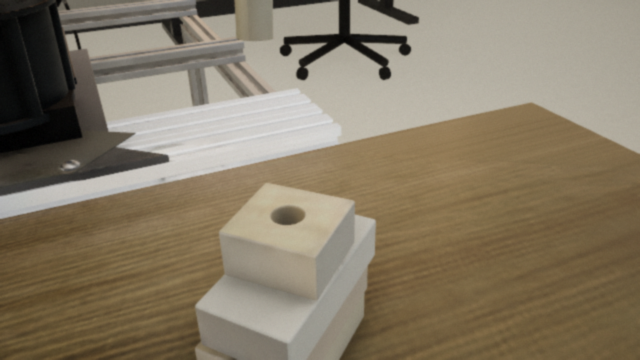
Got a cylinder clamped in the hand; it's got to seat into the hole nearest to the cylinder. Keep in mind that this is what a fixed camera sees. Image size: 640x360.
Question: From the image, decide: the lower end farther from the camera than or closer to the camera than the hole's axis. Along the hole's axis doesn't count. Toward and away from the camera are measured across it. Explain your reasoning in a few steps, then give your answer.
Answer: Lower end at (254, 38), hole at (287, 214)
Gap along the axis ≈ 51.3 mm
Pushed straight in, it lands at (269, 218)
Its miss has a component of 2.0 px closer to the camera
Scale that way ≈ 1.95 px/mm
Offset = 2.0 / 1.95 = 1.0 mm
Answer: Closer

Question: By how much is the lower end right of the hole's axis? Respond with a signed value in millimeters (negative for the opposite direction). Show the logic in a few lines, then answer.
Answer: Lower end at (254, 38), hole at (287, 214)
Gap along the axis ≈ 51.3 mm
Pushed straight in, it lands at (269, 218)
Its miss has a component of 18.3 px left
Scale that way ≈ 3.53 px/mm
Offset = 18.3 / 3.53 = 5.2 mm
Answer: -5.2

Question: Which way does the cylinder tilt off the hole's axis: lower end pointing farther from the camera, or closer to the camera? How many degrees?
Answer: 7° closer

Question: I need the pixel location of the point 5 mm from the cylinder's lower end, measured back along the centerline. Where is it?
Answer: (254, 16)

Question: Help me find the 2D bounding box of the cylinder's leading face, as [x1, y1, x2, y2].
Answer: [236, 35, 273, 41]

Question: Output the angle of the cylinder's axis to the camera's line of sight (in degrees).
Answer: 81

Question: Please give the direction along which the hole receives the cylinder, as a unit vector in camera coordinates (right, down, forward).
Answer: [0.02, 0.87, 0.50]

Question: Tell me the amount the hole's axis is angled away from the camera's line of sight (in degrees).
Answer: 57

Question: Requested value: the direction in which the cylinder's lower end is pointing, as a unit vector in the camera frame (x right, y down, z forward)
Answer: [-0.01, 0.92, 0.39]

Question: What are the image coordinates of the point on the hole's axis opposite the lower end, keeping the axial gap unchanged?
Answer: (276, 35)

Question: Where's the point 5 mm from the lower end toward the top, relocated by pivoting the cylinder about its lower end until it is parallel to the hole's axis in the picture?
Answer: (253, 16)
